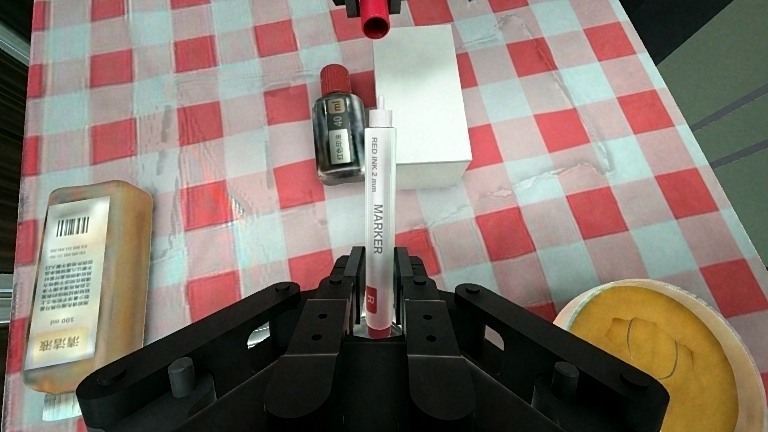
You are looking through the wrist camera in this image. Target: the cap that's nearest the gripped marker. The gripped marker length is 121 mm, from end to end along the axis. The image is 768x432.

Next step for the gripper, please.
Swing the gripped marker's rear end 6.2 degrees to the right and 28.0 degrees toward the viewer, pivoting on its leading end. Then push it straight in.
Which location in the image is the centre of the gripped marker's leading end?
x=381, y=94
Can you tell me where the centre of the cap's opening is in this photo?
x=375, y=28
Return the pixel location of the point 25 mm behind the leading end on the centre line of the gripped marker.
x=380, y=151
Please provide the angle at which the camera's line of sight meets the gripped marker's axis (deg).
81.5
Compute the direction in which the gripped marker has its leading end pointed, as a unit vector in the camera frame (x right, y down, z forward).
[0.01, -0.97, -0.23]
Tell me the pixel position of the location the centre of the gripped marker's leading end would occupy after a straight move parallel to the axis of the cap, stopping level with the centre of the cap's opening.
x=374, y=28
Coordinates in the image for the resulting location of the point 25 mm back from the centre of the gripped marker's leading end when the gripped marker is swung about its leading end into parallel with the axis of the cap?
x=385, y=145
